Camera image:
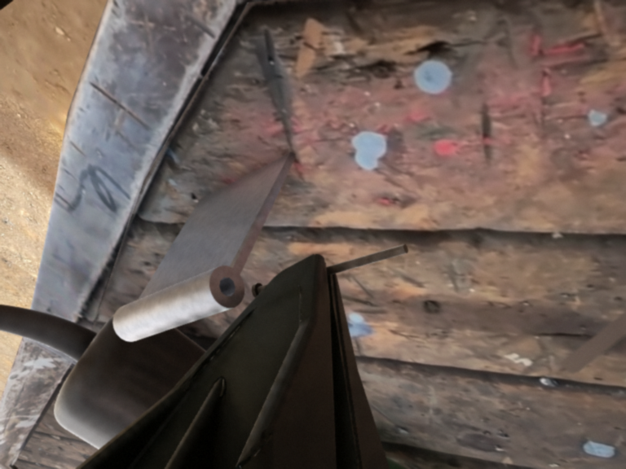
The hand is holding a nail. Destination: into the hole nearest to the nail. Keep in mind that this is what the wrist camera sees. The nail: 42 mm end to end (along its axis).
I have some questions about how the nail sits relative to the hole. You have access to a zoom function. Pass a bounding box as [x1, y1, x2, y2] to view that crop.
[200, 190, 390, 380]
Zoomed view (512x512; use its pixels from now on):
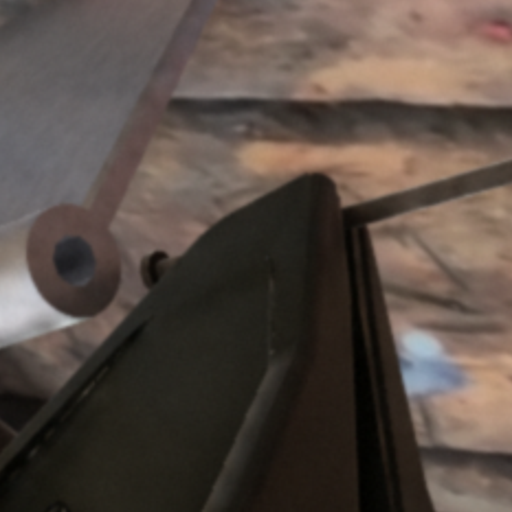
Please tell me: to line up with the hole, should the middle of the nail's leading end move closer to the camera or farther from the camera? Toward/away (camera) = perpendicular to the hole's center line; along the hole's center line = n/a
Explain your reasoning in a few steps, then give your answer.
Leading end at (154, 273), hole at (74, 260)
Gap along the axis ≈ 4.0 mm
Pushed straight in, it lands at (126, 283)
Its miss has a component of 41.4 px farther from the camera
Scale that way ≈ 8.45 px/mm
Offset = 41.4 / 8.45 = 4.9 mm
Answer: closer
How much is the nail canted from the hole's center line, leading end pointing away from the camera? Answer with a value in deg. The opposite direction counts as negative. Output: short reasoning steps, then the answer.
Leading end at (154, 273)
30 mm back along its center line: (431, 194)
If it were straight, that would be at (389, 191)
The difference has a component of 43.0 px farther from the camera
At about 7.96 px/mm, that's 43.0 / 7.96 = 5.4 mm
Its back end leans asin(5.4 / 30) = 10° that way, so its leading end points closer to the camera
Answer: -10
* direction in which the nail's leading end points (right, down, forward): [-0.80, 0.26, 0.53]
